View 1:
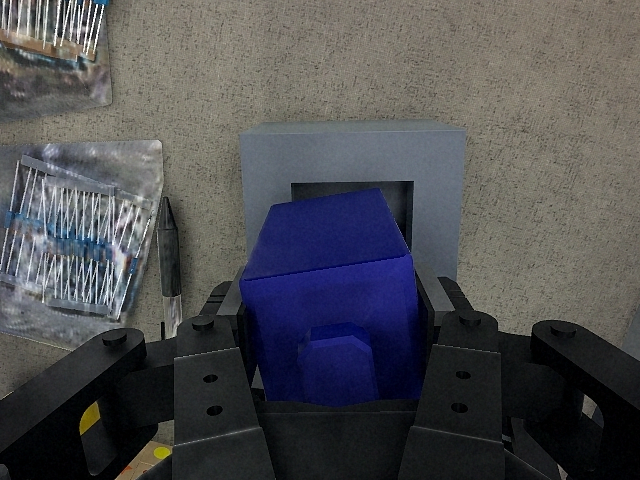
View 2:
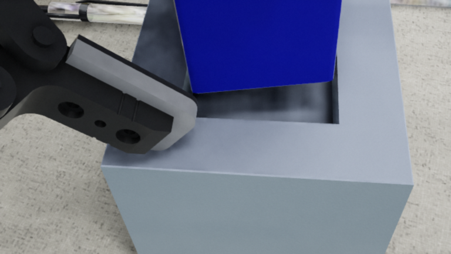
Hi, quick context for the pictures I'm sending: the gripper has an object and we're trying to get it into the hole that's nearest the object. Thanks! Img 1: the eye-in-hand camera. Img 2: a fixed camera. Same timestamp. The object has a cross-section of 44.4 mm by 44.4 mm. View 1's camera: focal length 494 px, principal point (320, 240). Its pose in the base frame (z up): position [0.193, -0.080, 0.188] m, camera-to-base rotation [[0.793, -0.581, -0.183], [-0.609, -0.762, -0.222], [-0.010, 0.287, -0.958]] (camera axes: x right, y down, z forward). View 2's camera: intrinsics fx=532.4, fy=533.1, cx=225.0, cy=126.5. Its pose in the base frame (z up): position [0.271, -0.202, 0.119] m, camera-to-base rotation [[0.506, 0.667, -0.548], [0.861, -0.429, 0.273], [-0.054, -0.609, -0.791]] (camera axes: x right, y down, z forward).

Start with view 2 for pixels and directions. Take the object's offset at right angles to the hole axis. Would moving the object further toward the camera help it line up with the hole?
Yes
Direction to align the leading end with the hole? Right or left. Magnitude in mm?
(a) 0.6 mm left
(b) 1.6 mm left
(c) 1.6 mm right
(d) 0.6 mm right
c
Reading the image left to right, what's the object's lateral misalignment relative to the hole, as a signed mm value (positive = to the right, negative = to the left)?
-1.6 mm
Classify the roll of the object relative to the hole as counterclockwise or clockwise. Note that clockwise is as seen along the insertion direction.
counterclockwise
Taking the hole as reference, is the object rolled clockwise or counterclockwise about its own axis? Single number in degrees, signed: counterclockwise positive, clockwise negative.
8.5
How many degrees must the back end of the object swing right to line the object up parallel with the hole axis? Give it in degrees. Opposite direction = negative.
1.7
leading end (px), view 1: (333, 247)
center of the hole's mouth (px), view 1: (352, 240)
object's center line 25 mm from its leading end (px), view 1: (334, 270)
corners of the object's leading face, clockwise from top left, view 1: (270, 204), (380, 186), (394, 288), (290, 304)
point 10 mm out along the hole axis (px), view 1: (353, 247)
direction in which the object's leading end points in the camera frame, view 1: [0.01, -0.32, 0.95]
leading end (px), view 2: (256, 40)
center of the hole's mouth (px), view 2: (261, 62)
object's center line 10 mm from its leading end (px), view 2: (255, 17)
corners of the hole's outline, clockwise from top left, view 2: (197, 11), (336, 14), (340, 125), (176, 117)
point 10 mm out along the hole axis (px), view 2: (261, 40)
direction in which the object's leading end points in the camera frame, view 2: [0.08, 0.61, 0.79]
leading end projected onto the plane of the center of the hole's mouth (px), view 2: (256, 45)
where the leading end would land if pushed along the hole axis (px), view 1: (333, 245)
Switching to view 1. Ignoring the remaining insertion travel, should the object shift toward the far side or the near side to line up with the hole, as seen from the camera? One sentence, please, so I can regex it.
It should shift toward the near side.
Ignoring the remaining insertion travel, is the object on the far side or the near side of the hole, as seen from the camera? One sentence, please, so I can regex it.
It is on the far side.
